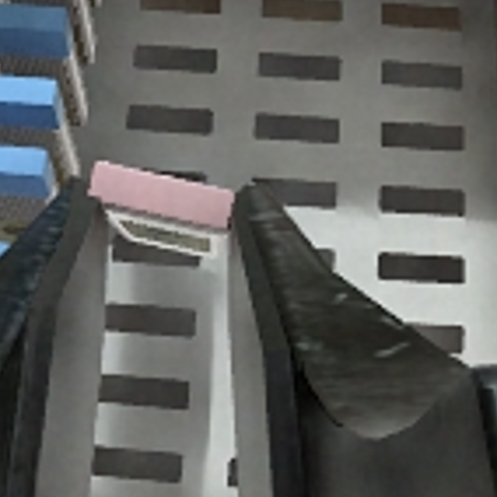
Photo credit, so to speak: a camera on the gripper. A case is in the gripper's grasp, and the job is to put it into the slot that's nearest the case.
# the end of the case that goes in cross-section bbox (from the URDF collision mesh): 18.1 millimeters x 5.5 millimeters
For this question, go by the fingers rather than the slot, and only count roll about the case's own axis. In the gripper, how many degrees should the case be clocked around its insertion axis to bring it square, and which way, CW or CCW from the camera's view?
12° CCW
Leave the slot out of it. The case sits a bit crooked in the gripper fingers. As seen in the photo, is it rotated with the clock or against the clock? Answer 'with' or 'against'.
with
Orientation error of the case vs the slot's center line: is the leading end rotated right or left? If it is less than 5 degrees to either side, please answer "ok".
ok
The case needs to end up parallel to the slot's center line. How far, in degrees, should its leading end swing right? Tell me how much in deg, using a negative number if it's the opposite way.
-2
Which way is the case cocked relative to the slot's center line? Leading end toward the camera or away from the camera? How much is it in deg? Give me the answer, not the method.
13 degrees away
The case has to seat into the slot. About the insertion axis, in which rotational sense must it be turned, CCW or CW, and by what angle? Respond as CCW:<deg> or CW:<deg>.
CCW:8
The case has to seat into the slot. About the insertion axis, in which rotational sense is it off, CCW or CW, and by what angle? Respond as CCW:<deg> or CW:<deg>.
CW:8
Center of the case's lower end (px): (177, 236)
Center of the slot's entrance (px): (156, 250)
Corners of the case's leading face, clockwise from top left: (133, 212), (226, 233), (220, 260), (127, 239)
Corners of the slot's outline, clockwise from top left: (113, 232), (203, 239), (200, 268), (110, 261)
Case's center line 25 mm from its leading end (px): (172, 226)
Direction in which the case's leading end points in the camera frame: [0.06, 0.22, 0.97]
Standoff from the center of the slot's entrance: 8 mm
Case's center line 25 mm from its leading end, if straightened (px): (173, 192)
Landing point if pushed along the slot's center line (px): (177, 249)
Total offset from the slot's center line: 4 mm
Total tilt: 13 degrees
